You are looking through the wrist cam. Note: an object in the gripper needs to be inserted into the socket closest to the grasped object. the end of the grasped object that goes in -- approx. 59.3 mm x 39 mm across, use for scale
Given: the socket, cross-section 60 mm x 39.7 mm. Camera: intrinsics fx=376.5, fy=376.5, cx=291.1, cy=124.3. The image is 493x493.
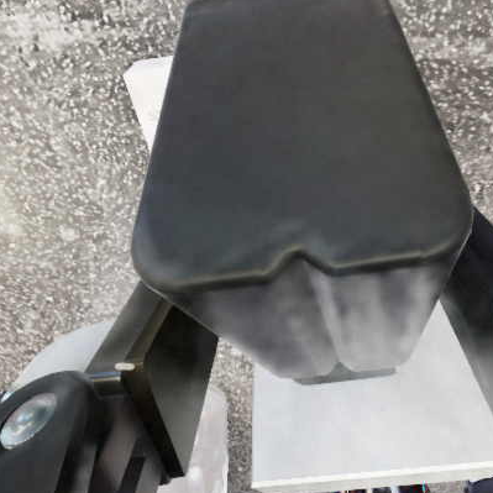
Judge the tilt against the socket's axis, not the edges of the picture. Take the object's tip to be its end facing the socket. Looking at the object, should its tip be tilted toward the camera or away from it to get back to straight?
toward
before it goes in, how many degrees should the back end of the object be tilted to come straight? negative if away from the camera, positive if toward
-7°
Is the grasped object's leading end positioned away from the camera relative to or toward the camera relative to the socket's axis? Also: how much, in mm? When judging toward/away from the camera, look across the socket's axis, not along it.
toward, 8 mm
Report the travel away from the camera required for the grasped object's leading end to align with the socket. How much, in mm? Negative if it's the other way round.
8
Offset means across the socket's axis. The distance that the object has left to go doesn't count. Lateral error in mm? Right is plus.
-1 mm
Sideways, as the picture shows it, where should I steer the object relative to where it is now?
Further right
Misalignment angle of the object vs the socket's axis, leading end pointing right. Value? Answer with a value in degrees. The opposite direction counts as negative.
2
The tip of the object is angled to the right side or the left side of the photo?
It is angled to the right side.
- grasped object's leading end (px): (326, 254)
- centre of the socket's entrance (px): (334, 288)
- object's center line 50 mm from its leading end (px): (304, 156)
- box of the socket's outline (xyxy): [279, 214, 410, 387]
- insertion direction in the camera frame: [0.12, 0.73, 0.67]
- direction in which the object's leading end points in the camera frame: [0.15, 0.63, 0.76]
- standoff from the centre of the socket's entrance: 40 mm
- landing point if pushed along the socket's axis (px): (332, 309)
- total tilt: 8 degrees
